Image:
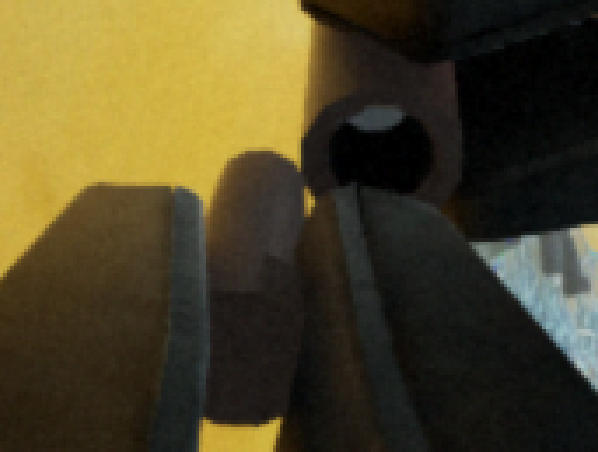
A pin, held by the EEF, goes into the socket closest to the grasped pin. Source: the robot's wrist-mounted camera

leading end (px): (261, 190)
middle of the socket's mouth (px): (379, 161)
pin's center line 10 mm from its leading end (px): (247, 287)
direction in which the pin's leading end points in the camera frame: [0.12, -0.44, 0.89]
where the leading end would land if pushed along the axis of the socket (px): (266, 158)
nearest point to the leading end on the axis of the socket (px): (379, 194)
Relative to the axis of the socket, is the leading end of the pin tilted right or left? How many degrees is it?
0°
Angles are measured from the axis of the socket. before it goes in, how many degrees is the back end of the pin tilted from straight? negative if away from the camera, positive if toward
+4°
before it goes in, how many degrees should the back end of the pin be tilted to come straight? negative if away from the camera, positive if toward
-4°
